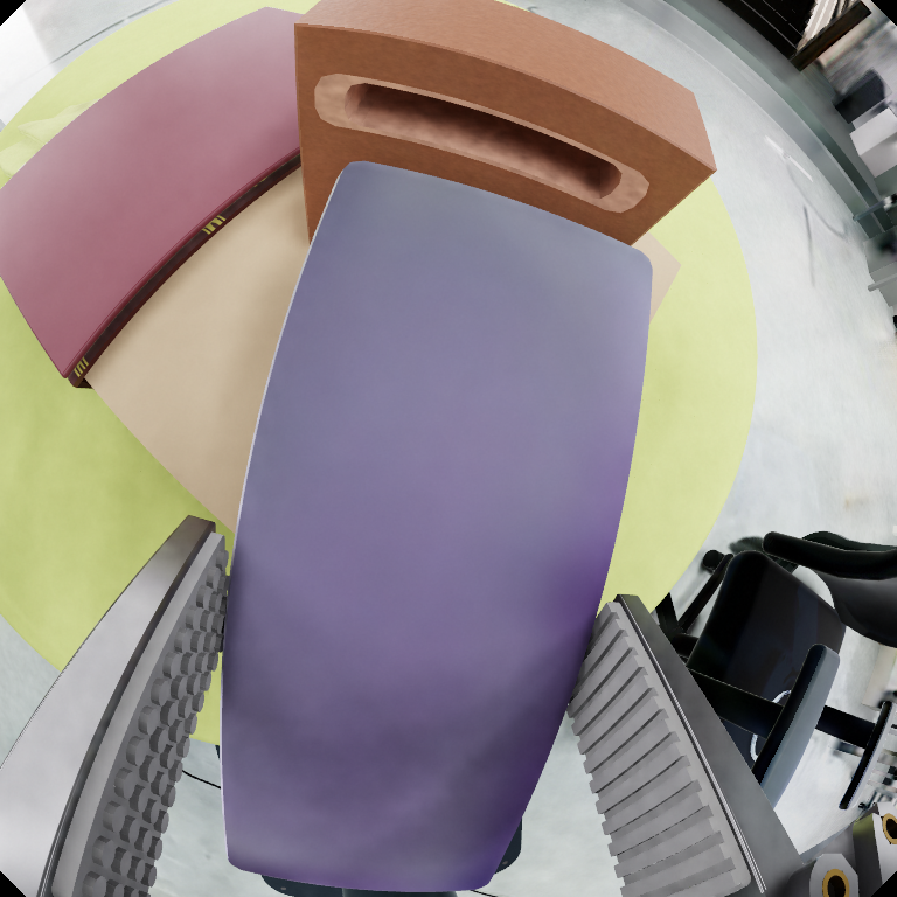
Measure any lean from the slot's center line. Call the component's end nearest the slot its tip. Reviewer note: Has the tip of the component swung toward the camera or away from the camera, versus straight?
The tip has swung 6° toward the camera.

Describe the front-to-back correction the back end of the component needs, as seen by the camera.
Leaning toward the camera

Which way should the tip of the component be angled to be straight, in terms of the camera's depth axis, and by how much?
Away from the camera, 6°

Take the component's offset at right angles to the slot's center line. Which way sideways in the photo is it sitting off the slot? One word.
right
